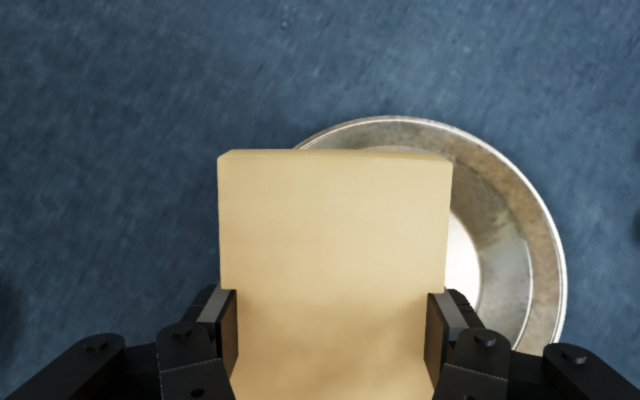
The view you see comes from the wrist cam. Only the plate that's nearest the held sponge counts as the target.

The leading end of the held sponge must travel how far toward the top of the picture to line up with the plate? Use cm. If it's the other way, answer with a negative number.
-0.09

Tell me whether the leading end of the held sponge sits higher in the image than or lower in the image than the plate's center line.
higher

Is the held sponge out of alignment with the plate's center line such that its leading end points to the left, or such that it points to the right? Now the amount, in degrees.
left, 1 degree

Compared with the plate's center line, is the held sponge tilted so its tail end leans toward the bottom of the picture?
yes

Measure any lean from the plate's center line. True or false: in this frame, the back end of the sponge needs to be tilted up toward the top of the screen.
True
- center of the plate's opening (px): (394, 283)
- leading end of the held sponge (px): (331, 291)
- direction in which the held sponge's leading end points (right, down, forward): [0.03, -0.20, 0.98]
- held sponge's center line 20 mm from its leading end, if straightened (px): (330, 303)
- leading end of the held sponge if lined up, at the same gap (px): (401, 294)
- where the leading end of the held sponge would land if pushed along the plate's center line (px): (332, 281)
